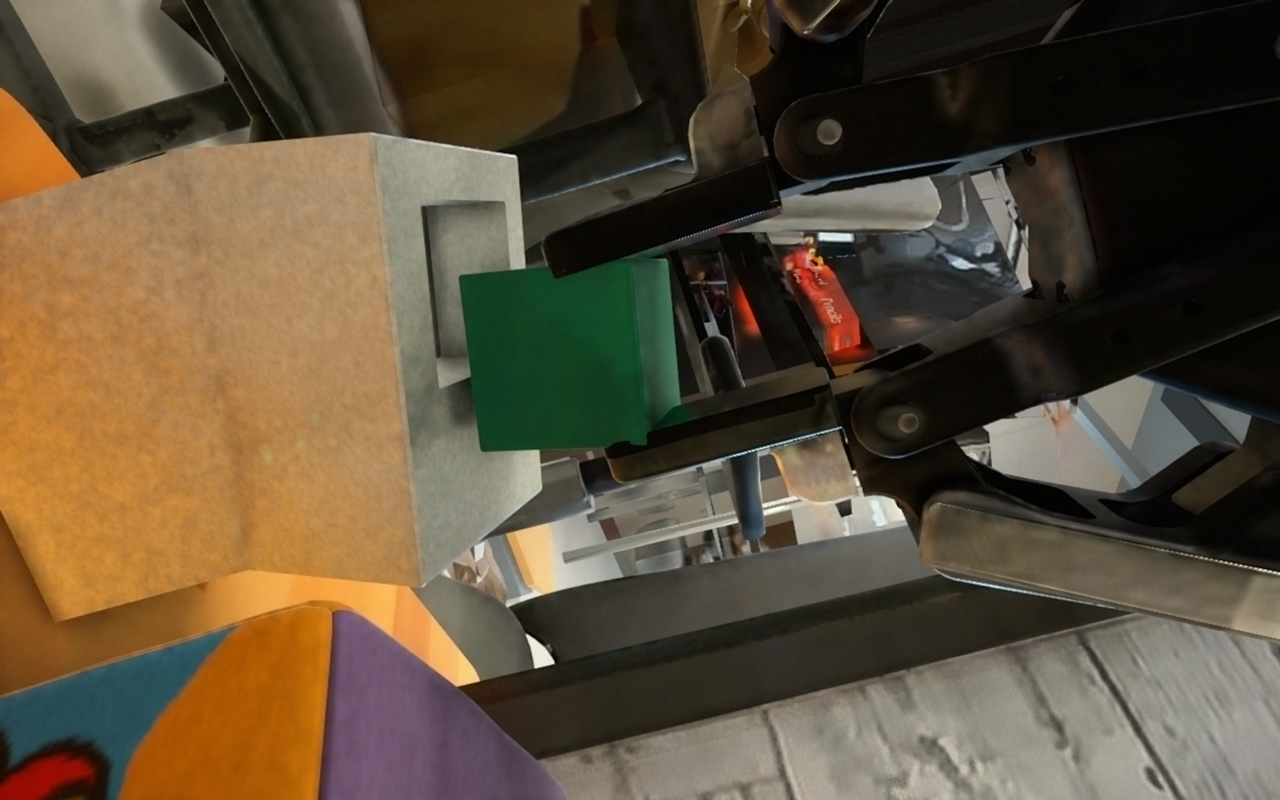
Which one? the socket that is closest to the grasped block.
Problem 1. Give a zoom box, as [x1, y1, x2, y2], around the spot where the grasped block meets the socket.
[240, 100, 760, 620]
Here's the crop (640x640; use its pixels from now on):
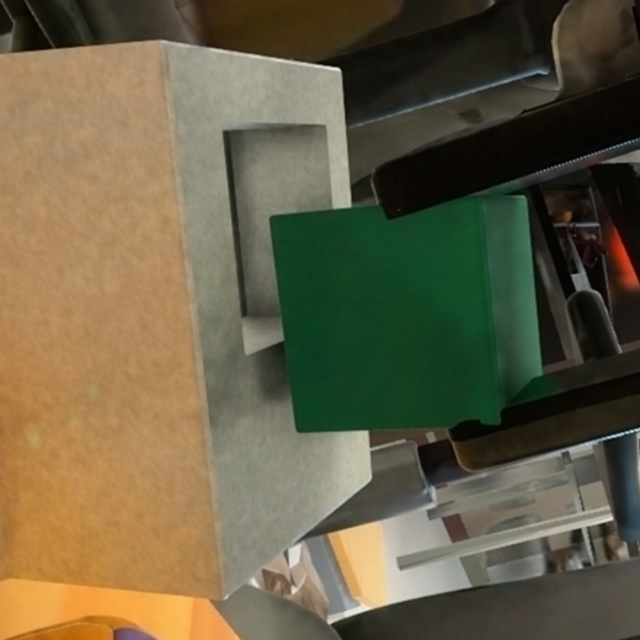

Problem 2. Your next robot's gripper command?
Tilt the grasped block's tail end 4 degrees down in the image and 3 degrees closer to the camera, pivoting on its leading end. Twist it 3 degrees counterclockwise, as seen from its tail end. Move the grasped block 12.3 mm up in the image and 1.2 mm closer to the camera. Then push it straight in.

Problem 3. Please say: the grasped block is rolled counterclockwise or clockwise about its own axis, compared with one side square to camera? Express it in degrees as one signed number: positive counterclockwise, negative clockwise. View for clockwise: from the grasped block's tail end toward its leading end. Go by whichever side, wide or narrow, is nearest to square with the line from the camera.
4
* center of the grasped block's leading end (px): [323, 314]
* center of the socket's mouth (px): [288, 231]
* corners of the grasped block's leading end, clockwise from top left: [266, 214], [349, 212], [370, 394], [294, 434]
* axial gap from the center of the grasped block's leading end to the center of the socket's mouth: 4.7 mm
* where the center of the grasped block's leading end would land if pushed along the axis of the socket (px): [295, 314]
